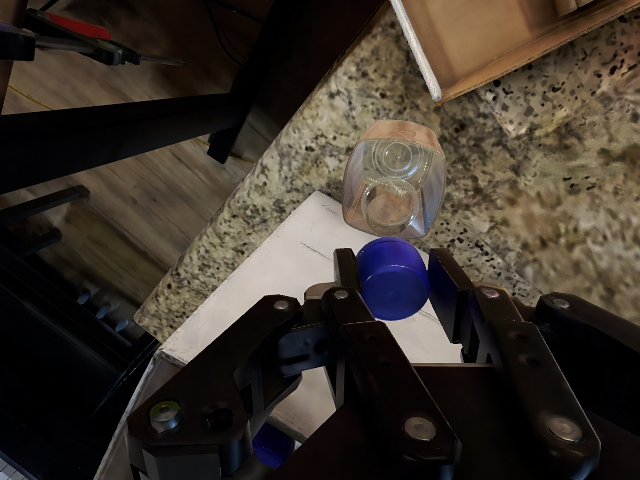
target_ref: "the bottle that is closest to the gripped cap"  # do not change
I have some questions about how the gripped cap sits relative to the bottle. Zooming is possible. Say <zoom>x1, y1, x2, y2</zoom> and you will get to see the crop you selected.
<zoom>290, 140, 480, 330</zoom>
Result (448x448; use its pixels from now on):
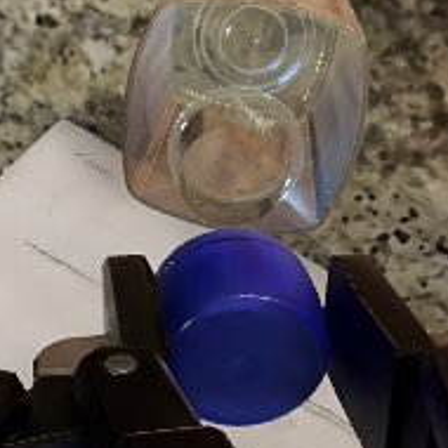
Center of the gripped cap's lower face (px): [227, 294]
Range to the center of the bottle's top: 21.4 cm
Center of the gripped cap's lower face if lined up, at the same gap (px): [221, 240]

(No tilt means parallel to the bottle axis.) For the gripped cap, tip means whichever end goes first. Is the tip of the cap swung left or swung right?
It's swung left.

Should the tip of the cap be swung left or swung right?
It should be swung right.
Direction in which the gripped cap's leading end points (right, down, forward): [0.00, -0.52, 0.86]
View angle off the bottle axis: 18 degrees
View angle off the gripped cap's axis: 36 degrees

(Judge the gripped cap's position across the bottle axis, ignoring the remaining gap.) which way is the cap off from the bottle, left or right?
right

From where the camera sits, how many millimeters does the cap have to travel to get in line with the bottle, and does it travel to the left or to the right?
2.5 mm, to the left

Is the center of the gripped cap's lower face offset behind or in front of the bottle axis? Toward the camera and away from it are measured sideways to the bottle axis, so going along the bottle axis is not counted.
Behind

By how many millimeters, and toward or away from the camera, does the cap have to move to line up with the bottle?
10.6 mm toward the camera.
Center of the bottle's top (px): [231, 178]
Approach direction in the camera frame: [0.20, -0.36, 0.91]

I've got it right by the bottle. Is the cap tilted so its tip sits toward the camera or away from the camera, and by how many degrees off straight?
Tip toward the camera, 9°

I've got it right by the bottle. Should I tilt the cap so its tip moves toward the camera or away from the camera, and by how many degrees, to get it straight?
Tip away from the camera, 9°
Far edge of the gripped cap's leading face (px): [216, 357]
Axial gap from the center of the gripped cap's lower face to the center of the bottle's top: 37.0 mm
